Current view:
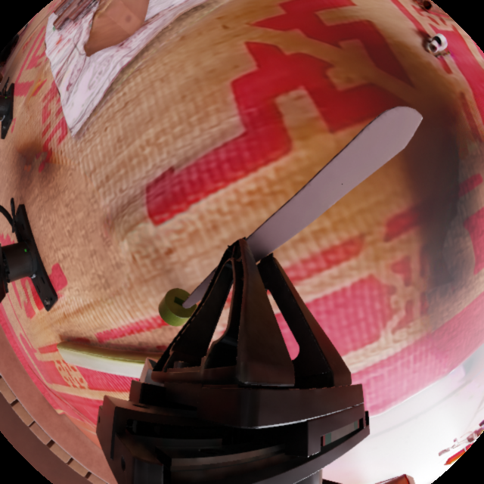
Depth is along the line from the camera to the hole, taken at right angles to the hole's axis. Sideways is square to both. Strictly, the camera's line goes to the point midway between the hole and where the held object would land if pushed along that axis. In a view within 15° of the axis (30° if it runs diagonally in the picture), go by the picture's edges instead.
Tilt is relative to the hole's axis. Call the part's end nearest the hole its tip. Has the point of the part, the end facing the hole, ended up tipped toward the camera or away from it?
Away from it

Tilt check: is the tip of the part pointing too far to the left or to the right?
left

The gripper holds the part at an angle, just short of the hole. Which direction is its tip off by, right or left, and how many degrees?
Left, 5 degrees

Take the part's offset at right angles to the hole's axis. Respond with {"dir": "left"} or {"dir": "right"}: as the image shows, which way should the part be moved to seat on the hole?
{"dir": "left"}

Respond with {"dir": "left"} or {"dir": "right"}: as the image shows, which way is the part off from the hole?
{"dir": "right"}

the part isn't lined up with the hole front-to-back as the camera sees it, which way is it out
forward, toward the camera

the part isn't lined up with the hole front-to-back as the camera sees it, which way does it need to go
back, away from the camera

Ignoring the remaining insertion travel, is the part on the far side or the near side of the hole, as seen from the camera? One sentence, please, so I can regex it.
It is on the near side.
